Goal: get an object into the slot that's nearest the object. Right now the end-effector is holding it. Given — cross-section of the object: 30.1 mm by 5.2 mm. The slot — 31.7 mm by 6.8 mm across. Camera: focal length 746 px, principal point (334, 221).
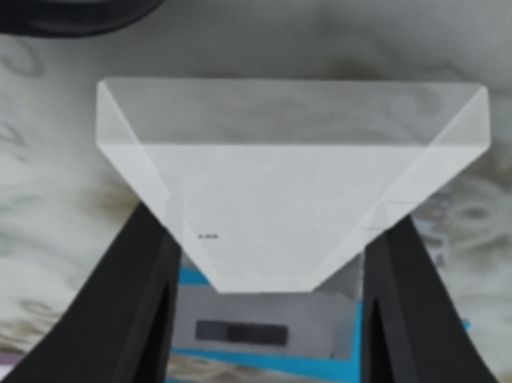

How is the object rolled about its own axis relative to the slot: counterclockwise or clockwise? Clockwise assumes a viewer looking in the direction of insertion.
Counterclockwise

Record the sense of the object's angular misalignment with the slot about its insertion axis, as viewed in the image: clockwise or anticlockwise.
anticlockwise

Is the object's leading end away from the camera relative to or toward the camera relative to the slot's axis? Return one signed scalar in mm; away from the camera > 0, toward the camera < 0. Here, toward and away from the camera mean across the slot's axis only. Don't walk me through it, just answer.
-5.3

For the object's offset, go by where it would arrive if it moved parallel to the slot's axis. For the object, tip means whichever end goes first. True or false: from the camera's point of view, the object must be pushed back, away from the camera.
True

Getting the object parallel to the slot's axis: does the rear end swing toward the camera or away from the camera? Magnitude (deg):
Away, 16°

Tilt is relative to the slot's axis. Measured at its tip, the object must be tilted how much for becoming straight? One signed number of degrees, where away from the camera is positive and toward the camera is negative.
-16°

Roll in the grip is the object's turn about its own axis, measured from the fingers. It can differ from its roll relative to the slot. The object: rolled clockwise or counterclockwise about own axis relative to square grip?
Counterclockwise

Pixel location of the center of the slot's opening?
(240, 332)

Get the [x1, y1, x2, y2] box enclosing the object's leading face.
[218, 276, 311, 293]

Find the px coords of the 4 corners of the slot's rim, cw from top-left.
(196, 319), (288, 325), (286, 346), (194, 340)

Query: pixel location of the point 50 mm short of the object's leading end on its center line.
(267, 271)

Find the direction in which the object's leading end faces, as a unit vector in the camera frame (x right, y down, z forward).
[-0.10, 0.15, 0.98]

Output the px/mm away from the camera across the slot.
2.9

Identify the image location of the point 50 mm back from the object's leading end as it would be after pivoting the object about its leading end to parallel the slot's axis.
(214, 264)

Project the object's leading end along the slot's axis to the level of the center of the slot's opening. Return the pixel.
(269, 286)
